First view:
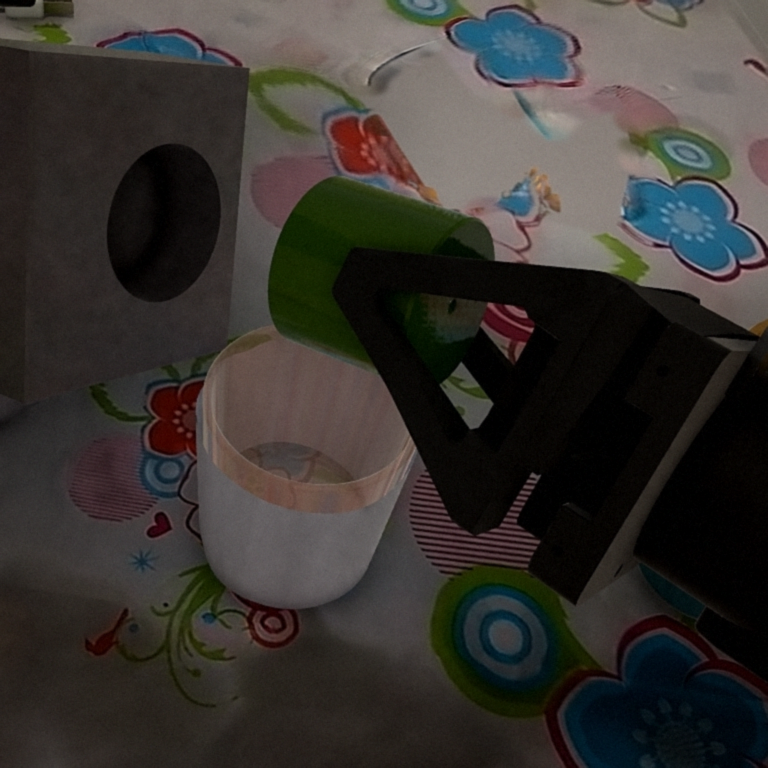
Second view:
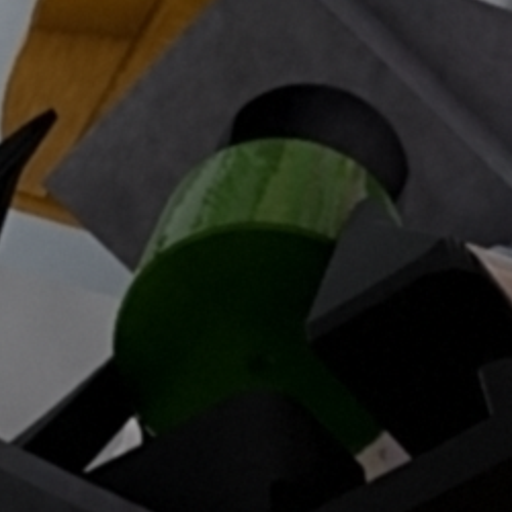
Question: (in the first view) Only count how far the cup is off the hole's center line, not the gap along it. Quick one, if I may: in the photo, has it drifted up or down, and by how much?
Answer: Up, 1.5 mm
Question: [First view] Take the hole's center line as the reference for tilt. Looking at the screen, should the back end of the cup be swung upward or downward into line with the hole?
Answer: upward
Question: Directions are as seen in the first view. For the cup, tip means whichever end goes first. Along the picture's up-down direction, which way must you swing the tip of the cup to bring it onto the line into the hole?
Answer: Downward
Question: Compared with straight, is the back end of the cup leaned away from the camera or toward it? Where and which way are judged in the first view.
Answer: Away from the camera
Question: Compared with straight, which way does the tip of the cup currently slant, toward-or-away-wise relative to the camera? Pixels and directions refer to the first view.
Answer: Toward the camera
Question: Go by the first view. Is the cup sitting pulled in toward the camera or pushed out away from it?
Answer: Pushed out away from the camera, 1.8 mm.
